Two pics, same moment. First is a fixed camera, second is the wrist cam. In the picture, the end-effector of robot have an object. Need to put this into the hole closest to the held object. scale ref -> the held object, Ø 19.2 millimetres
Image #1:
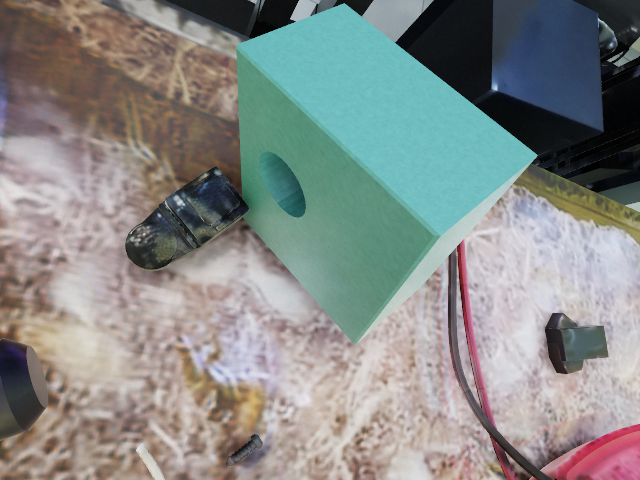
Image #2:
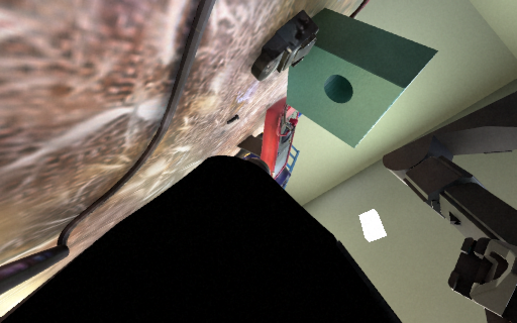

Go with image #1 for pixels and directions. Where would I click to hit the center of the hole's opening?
x=281, y=185
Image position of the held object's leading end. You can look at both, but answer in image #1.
x=37, y=376
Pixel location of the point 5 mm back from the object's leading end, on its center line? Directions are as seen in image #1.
x=9, y=386
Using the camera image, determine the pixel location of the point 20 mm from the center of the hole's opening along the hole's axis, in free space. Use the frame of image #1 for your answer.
x=221, y=221
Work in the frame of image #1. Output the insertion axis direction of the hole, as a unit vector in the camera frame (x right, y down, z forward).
[0.74, -0.52, 0.42]
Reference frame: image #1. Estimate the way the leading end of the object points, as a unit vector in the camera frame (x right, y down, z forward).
[0.85, -0.26, 0.45]
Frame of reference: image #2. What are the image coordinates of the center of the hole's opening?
x=337, y=89
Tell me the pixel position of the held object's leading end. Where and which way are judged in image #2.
x=261, y=166
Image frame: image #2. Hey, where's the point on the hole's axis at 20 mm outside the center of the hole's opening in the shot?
x=318, y=108
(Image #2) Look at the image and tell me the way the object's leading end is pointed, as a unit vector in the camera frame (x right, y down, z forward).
[0.59, -0.64, 0.49]
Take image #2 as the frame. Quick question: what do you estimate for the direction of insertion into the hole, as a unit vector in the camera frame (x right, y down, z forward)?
[0.70, -0.67, 0.23]
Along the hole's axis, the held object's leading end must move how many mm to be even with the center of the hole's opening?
71 mm
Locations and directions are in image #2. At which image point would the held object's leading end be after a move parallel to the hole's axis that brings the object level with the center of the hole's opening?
x=331, y=97
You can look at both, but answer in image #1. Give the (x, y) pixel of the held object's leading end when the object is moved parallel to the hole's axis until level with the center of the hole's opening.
x=299, y=209
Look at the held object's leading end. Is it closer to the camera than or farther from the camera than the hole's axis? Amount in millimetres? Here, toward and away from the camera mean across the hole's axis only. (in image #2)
Farther, 8 mm
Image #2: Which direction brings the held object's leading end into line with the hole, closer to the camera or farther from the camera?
Closer
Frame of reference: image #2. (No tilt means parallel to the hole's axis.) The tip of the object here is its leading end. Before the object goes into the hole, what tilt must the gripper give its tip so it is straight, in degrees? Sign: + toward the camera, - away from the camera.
+16.1°
